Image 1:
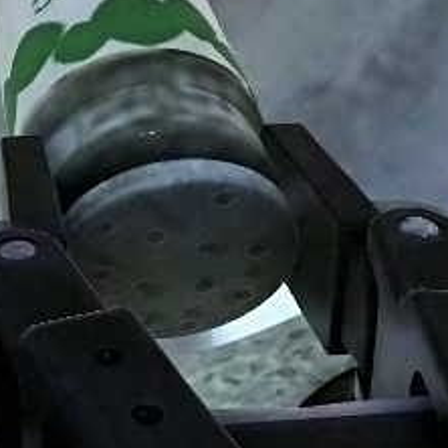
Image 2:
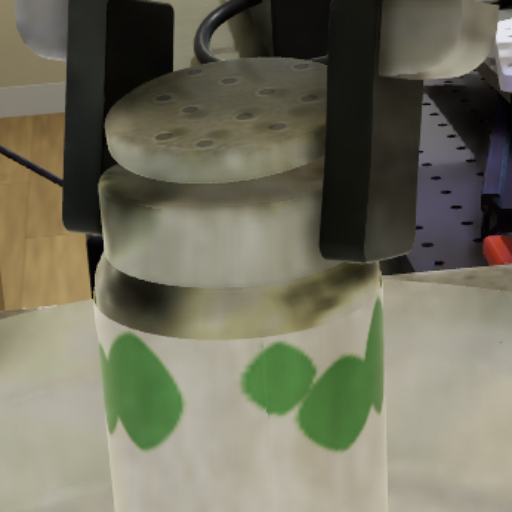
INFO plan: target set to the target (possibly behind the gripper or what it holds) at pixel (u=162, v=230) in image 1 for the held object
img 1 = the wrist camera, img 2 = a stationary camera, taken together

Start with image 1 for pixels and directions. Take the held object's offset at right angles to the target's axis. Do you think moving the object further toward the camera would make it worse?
Yes
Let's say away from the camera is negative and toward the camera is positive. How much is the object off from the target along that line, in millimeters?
+2 mm
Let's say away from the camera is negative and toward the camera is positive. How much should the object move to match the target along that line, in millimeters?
-2 mm
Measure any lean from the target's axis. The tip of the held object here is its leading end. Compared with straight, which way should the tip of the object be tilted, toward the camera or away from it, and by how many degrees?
Away from the camera, 8°
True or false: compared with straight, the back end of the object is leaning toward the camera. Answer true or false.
false
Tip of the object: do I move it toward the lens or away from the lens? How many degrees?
Away from the lens, 8°
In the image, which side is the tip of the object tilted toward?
Right
